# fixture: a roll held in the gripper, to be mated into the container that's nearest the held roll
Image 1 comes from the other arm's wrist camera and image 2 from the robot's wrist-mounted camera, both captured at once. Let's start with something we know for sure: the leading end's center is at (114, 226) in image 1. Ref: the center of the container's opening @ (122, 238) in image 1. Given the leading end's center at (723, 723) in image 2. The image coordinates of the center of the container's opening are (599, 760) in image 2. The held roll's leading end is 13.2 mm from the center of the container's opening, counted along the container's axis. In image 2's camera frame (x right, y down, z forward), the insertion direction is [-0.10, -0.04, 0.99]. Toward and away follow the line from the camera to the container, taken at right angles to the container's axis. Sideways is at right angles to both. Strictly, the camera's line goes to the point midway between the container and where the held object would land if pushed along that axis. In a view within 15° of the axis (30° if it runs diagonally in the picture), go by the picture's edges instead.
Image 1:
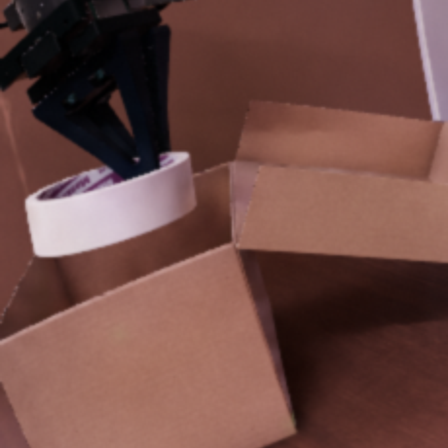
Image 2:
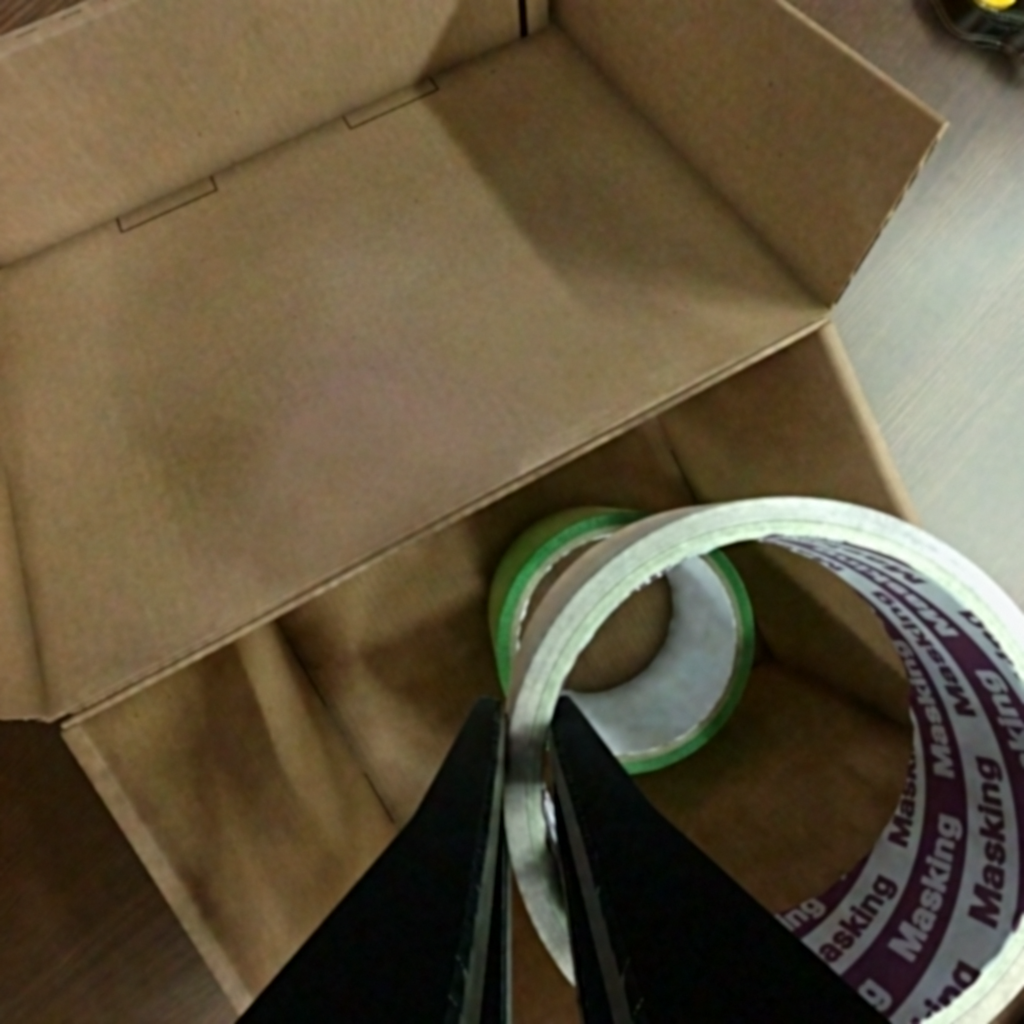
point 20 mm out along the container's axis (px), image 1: (112, 202)
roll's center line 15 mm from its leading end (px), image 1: (109, 196)
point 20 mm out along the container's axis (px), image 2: (629, 820)
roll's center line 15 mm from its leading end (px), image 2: (761, 758)
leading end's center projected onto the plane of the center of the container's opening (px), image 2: (693, 696)
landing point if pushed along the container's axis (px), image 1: (122, 250)

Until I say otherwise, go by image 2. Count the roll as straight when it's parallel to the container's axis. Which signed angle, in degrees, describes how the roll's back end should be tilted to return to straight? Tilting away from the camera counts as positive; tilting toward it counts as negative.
+7.3°

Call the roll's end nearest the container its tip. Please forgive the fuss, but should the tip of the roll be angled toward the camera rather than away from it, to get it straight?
Yes

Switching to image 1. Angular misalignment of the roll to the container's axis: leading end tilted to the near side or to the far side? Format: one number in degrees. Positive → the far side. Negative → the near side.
-1.8

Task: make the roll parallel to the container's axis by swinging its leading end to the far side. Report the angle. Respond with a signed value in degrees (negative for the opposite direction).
1.8
